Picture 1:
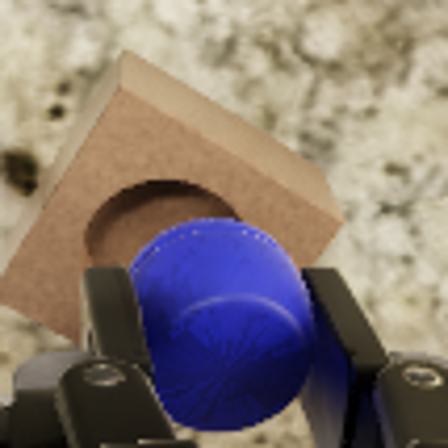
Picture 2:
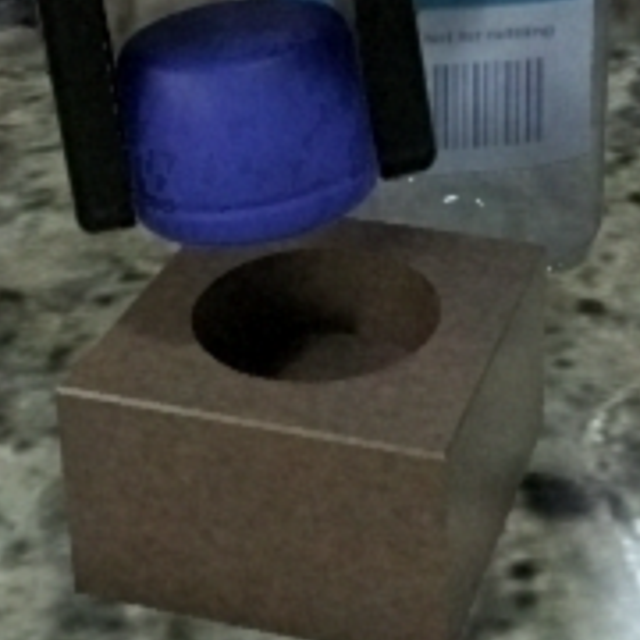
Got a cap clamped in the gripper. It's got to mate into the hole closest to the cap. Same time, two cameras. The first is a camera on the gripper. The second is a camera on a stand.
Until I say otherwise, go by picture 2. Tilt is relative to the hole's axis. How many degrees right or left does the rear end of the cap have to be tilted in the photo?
6° right.
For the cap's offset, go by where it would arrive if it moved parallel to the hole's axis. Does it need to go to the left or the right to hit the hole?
right
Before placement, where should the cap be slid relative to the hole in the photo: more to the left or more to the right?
It should be slid more to the right.
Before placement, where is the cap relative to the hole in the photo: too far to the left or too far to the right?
It's too far to the left.
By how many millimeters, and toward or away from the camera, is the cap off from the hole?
3.4 mm toward the camera.
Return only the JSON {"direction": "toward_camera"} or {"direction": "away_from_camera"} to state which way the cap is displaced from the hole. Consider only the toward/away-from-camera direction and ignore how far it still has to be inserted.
{"direction": "toward_camera"}
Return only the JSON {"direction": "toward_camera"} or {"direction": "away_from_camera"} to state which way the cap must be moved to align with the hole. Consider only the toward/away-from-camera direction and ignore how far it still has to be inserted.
{"direction": "away_from_camera"}
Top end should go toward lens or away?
toward
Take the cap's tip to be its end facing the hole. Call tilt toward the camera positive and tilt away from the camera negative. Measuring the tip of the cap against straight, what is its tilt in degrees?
+4°
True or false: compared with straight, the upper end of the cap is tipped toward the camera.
False
